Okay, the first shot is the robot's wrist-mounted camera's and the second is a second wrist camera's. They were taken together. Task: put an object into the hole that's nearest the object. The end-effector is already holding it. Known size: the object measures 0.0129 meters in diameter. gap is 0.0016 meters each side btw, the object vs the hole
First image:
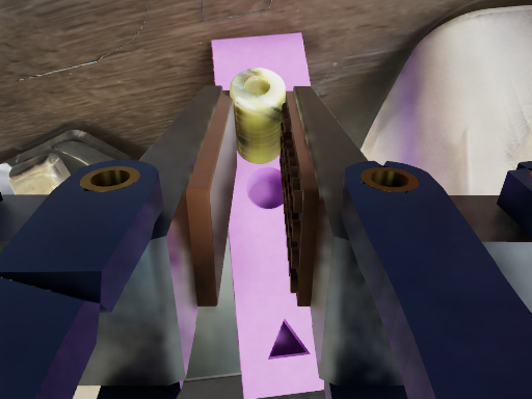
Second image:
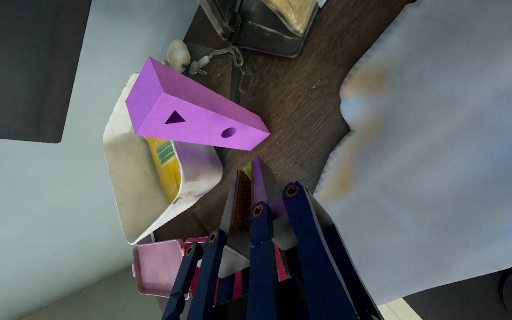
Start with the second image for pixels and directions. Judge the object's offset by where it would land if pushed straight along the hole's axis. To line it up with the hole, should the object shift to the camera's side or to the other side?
the other side

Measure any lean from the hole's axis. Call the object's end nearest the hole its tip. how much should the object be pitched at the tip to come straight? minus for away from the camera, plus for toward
-10°

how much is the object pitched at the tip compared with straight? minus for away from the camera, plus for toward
+10°

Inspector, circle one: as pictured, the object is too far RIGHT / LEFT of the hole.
Right

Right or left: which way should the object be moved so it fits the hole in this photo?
left

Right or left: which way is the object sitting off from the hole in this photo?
right
